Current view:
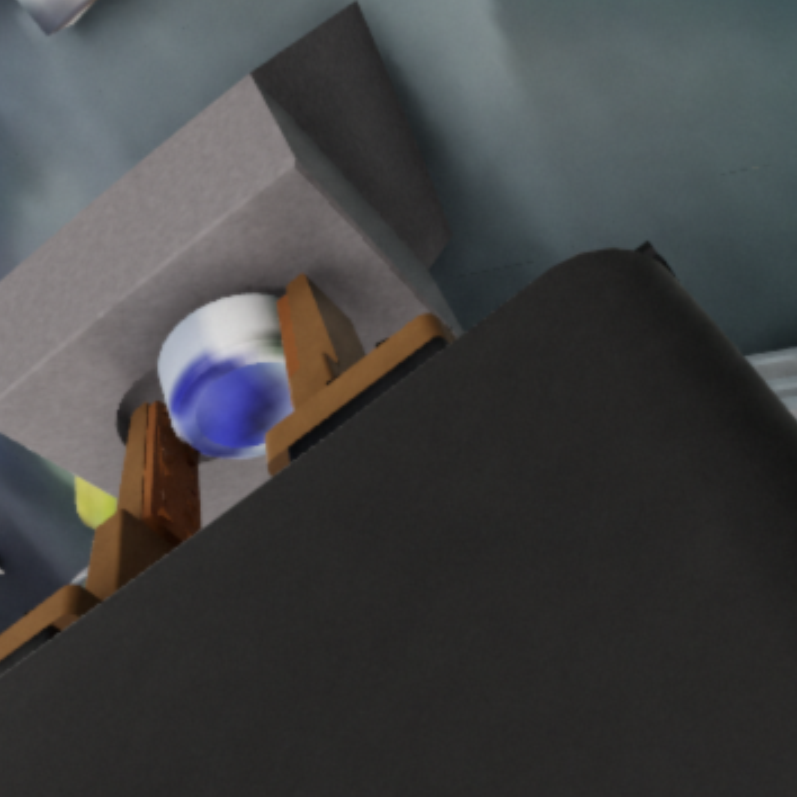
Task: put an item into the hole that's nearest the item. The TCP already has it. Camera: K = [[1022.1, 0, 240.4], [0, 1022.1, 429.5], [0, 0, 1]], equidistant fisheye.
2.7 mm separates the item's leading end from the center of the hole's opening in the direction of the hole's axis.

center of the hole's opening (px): (195, 412)
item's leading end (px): (237, 356)
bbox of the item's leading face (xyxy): [158, 293, 315, 413]
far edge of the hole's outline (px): (212, 460)
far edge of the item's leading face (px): (252, 407)
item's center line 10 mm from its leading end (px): (250, 392)
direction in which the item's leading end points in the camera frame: [-0.24, -0.73, 0.64]
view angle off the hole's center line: 48°
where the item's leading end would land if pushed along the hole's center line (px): (234, 346)
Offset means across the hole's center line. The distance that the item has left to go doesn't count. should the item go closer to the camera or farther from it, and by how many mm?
farther from the camera, 15 mm
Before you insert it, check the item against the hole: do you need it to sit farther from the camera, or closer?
Farther
